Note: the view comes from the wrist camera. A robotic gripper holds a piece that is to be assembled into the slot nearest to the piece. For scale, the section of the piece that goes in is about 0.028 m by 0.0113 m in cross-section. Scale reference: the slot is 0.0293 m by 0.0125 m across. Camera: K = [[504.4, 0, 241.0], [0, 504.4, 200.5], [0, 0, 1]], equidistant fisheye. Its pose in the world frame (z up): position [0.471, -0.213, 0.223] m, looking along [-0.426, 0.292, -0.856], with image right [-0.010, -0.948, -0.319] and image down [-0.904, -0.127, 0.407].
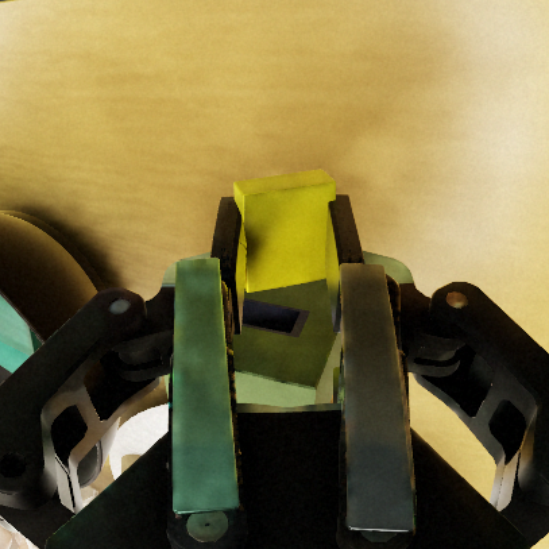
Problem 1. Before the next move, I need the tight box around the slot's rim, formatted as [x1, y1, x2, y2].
[209, 296, 300, 333]
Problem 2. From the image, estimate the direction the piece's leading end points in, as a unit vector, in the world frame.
[-1.00, -0.04, 0.02]
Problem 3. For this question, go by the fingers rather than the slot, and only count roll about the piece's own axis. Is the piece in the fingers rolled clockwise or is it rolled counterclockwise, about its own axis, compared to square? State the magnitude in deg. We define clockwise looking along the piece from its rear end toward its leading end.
Counterclockwise, 17°
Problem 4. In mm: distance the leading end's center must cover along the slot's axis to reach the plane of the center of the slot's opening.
19 mm
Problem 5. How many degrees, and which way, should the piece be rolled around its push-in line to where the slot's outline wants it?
36° clockwise.
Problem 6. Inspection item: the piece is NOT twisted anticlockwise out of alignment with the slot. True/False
False
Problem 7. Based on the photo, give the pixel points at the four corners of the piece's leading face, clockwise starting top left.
(238, 275), (319, 261), (332, 278), (246, 294)
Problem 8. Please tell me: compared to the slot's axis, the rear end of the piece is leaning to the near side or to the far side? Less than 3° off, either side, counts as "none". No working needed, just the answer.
none
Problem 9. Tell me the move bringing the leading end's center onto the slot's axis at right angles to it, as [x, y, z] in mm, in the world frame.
[-0.3, 11.1, -3.1]
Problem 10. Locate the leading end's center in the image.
(285, 277)
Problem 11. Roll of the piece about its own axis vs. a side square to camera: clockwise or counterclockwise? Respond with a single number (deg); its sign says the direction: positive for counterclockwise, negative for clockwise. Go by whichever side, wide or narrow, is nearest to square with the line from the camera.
18
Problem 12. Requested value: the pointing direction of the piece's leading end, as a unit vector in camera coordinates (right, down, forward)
[0.04, 0.92, 0.40]
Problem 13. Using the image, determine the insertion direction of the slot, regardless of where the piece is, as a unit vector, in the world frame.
[-1.00, -0.02, 0.00]
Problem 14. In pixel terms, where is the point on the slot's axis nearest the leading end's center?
(254, 267)
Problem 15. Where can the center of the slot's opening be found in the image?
(255, 314)
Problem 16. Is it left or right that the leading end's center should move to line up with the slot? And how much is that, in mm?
Left, 10 mm
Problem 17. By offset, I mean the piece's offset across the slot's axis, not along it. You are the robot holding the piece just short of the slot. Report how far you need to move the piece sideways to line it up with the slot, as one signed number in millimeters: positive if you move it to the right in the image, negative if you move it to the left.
-10 mm
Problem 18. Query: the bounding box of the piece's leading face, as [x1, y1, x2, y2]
[238, 261, 332, 294]
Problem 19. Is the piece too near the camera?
Yes
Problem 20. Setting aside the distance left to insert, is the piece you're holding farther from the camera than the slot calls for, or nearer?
Nearer
